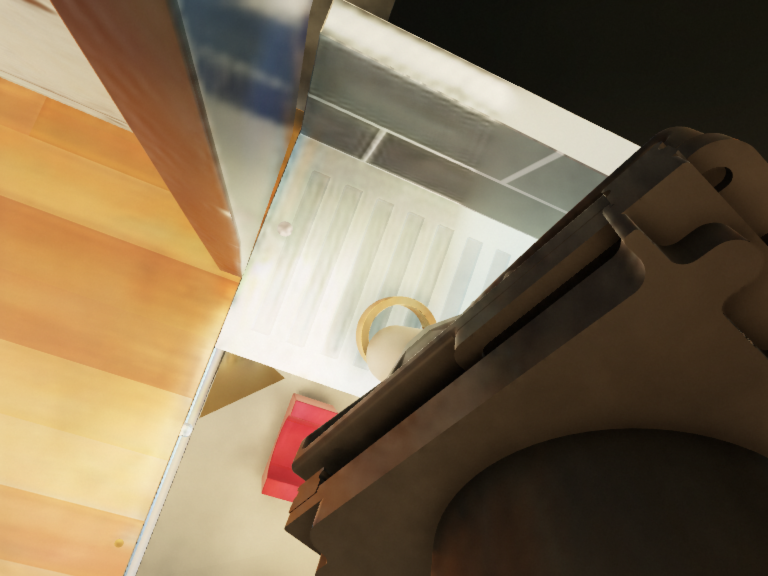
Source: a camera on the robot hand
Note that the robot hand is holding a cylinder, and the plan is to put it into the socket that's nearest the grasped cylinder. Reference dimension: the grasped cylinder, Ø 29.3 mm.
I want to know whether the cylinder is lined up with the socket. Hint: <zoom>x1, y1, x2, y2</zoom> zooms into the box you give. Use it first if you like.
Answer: <zoom>330, 270, 490, 430</zoom>
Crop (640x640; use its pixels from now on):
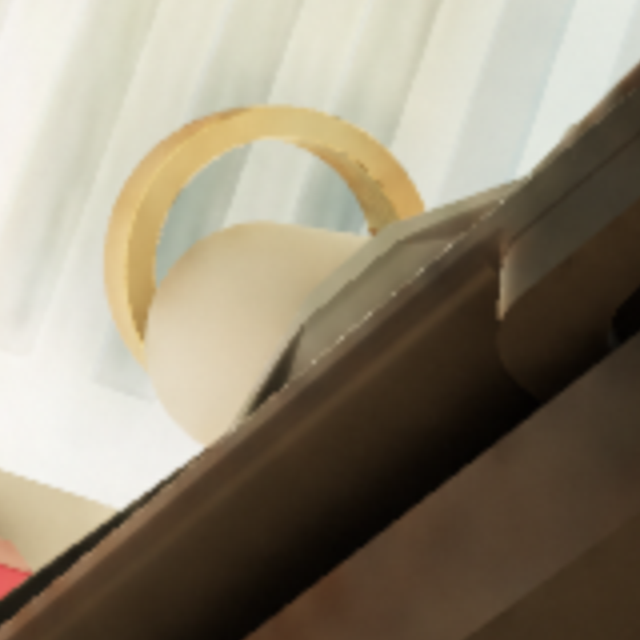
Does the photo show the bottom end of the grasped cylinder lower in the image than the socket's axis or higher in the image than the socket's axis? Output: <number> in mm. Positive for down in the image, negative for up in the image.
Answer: 9.3
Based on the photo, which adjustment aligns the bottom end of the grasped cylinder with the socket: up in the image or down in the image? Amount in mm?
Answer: 9.3 mm up
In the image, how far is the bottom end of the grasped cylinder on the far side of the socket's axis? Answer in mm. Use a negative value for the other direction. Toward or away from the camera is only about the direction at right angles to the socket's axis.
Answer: -0.5
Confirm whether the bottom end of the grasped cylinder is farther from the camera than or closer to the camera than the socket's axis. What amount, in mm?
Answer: 0.5 mm closer
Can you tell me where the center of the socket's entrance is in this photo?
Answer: (283, 268)
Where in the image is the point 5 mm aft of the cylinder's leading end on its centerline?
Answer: (271, 344)
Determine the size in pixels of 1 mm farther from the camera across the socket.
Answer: 7.7
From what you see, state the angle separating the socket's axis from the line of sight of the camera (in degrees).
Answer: 16
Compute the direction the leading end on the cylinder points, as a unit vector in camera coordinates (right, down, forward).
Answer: [-0.26, 0.03, 0.97]
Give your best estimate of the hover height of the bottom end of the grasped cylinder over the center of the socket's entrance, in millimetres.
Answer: 1.4
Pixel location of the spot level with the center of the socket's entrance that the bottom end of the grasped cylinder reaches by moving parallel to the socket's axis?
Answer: (256, 338)
